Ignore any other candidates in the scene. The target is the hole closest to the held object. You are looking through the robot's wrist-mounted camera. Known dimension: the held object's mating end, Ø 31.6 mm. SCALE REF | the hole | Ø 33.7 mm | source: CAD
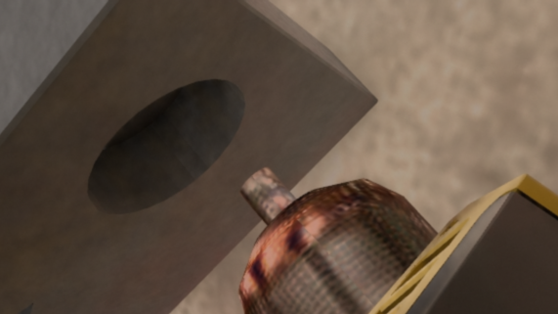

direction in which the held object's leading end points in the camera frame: [-0.64, -0.74, 0.20]
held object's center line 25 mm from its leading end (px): (347, 289)
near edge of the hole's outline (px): (136, 114)
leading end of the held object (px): (254, 180)
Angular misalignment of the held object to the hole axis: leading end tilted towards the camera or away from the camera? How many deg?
towards, 4°
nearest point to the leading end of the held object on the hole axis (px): (219, 210)
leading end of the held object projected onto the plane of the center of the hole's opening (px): (205, 122)
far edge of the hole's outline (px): (197, 178)
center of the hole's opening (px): (171, 150)
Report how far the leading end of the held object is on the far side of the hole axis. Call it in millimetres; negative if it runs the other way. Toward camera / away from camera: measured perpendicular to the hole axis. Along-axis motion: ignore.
-0.1
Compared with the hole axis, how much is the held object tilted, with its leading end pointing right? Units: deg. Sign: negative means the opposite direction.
0
